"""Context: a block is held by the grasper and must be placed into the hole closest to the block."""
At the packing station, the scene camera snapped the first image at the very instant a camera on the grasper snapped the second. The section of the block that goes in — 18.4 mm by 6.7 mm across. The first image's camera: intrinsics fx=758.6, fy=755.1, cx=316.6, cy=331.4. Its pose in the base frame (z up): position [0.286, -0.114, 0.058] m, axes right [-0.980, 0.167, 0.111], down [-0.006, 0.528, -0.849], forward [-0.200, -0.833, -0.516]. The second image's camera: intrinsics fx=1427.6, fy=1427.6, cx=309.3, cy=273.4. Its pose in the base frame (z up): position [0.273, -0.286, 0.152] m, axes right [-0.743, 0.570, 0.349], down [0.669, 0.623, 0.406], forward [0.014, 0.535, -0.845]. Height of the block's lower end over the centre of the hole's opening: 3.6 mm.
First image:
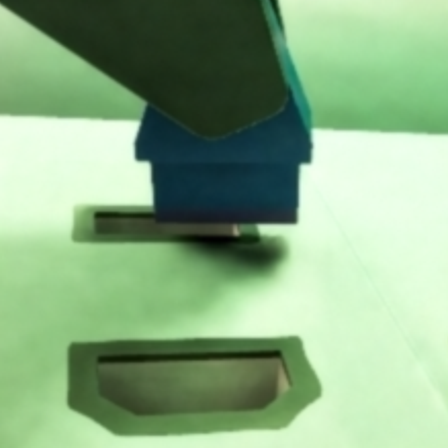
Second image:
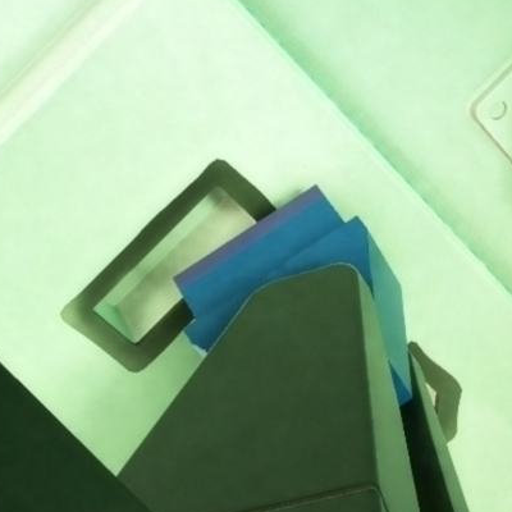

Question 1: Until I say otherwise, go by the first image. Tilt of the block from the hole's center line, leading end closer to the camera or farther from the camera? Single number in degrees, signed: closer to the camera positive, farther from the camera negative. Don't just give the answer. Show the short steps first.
Leading end at (228, 210)
10 mm back along its center line: (225, 141)
If it were straight, that would be at (232, 136)
The difference has a component of 4.1 px closer to the camera
At about 2.5 px/mm, that's 4.1 / 2.5 = 1.6 mm
Its rear end leans asin(1.6 / 10) = 9° that way, so its leading end points farther from the camera
Answer: -9
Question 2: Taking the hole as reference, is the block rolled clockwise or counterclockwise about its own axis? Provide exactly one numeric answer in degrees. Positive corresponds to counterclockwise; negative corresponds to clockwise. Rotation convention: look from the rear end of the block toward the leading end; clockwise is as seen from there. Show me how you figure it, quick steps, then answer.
Across its leading end, its midline runs from (158, 209) to (297, 211)
Matched to the hole, that would run from (157, 215) to (296, 205)
So it's rolled about 10° clockwise
Answer: -10
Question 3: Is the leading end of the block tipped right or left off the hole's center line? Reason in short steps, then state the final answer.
Leading end at (228, 210)
10 mm back along its center line: (225, 141)
If it were straight, that would be at (232, 136)
The difference has a component of 7.0 px left
At about 8.09 px/mm, that's 7.0 / 8.09 = 0.9 mm
Its rear end leans asin(0.9 / 10) = 5° that way, so its leading end points right
Answer: Right
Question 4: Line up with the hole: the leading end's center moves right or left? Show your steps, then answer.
Leading end at (228, 210), hole at (167, 223)
Gap along the axis ≈ 3.6 mm
Pushed straight in, it lands at (227, 234)
Its miss has a component of 60.0 px right
Scale that way ≈ 7.49 px/mm
Offset = 60.0 / 7.49 = 8.0 mm
Answer: Left
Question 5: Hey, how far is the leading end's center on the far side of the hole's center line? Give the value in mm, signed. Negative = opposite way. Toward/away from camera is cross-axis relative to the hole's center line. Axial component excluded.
-2.7
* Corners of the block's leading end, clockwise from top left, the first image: (161, 195), (297, 198), (298, 225), (155, 222)
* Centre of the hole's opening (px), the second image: (176, 267)
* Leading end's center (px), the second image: (257, 249)
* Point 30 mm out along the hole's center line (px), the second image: (265, 399)
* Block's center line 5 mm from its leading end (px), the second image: (273, 275)
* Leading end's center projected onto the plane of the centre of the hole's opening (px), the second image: (247, 237)
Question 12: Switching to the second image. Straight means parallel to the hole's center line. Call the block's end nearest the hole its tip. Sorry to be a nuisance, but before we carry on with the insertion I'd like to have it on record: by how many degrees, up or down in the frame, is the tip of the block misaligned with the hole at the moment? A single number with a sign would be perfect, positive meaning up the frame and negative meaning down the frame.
+11°
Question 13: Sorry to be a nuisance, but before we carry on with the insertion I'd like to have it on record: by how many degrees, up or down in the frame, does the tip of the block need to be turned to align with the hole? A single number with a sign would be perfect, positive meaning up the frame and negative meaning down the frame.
-11°
